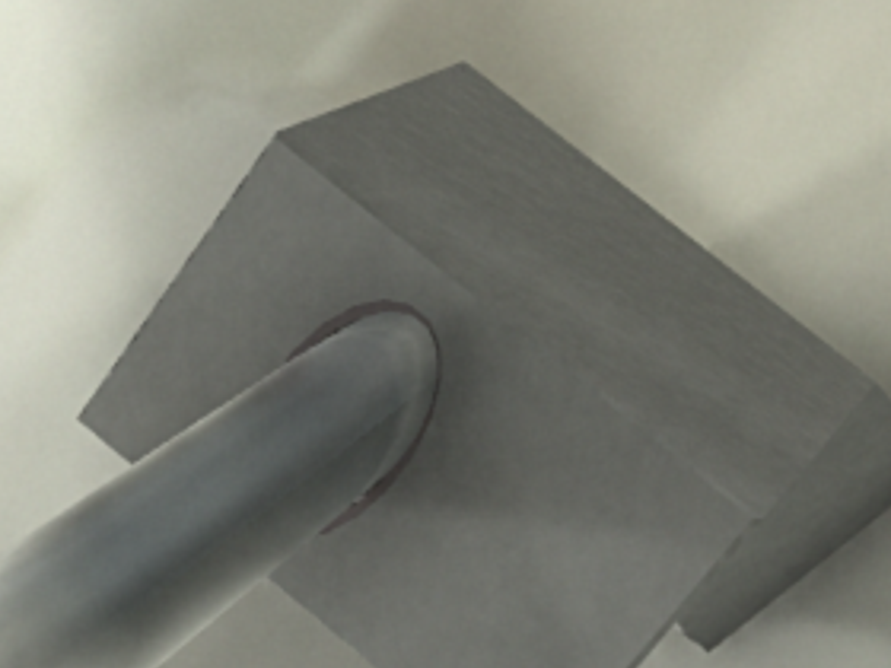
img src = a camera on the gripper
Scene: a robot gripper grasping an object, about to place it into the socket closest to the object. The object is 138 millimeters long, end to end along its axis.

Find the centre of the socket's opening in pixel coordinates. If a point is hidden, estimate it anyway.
(340, 420)
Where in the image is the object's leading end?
(357, 408)
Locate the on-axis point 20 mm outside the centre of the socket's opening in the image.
(260, 473)
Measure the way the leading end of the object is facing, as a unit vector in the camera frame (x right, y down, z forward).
[0.39, -0.24, 0.89]
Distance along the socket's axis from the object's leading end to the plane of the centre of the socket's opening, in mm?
3.3 mm
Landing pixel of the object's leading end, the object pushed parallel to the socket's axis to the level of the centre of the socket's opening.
(369, 400)
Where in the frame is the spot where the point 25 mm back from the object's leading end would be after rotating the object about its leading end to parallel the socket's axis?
(255, 475)
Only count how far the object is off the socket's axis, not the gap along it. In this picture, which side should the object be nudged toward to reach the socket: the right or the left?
It should be nudged toward the left.
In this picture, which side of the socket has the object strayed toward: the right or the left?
It has strayed toward the right.
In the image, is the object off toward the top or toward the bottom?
Top
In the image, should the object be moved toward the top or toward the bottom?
Bottom
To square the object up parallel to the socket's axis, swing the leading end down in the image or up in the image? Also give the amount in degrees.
1 degree down
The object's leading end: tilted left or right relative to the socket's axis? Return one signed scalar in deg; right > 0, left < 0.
-1
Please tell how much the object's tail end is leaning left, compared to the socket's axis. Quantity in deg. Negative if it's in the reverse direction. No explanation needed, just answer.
-1
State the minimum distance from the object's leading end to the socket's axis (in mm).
3.3
